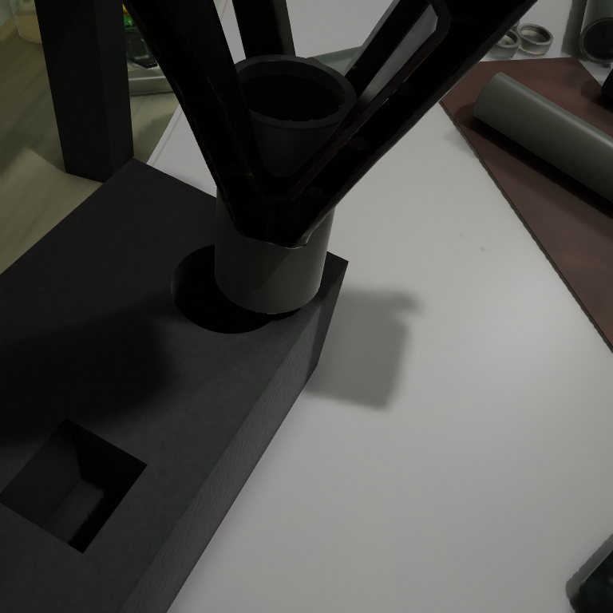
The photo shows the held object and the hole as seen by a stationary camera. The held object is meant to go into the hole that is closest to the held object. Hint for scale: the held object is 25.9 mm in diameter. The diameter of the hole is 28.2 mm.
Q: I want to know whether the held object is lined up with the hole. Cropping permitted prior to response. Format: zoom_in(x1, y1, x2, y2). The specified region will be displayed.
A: zoom_in(120, 10, 480, 370)
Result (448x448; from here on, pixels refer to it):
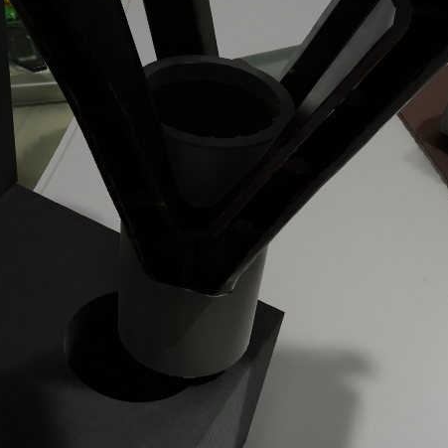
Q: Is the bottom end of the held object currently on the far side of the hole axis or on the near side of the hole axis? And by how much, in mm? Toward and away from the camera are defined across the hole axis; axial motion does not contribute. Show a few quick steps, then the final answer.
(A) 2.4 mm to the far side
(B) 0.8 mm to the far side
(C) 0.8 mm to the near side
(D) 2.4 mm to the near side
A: Lower end at [184, 328], hole at [136, 343]
Gap along the axis ≈ 3.5 mm
Pushed straight in, it lands at [182, 339]
Its miss has a component of 9.3 px to the far side
Scale that way ≈ 3.91 px/mm
Offset = 9.3 / 3.91 = 2.4 mm
Answer: A
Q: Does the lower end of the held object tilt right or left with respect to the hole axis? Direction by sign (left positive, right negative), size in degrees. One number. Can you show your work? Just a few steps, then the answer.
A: Lower end at [184, 328]
50 mm back along its center line: [210, 98]
If it were straight, that would be at [219, 113]
The difference has a component of 9.5 px left
At about 6.68 px/mm, that's 9.5 / 6.68 = 1.4 mm
Its back end leans asin(1.4 / 50) = 2° that way, so its lower end points right
Answer: -2
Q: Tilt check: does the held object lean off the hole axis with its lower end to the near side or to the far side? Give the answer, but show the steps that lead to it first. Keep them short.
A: If it were straight, the held object would be seen about 40° from end-on
It's seen about 44° from end-on
Its back end leans 44 - 40 = 4° to the far side, so its lower end points to the near side
Answer: Near side
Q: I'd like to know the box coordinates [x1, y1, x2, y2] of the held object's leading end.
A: [117, 283, 249, 378]
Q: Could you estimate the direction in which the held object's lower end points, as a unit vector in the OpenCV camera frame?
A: [-0.12, 0.66, 0.74]
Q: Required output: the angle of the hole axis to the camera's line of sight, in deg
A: 39°
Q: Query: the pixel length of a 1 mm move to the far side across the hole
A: 4.0
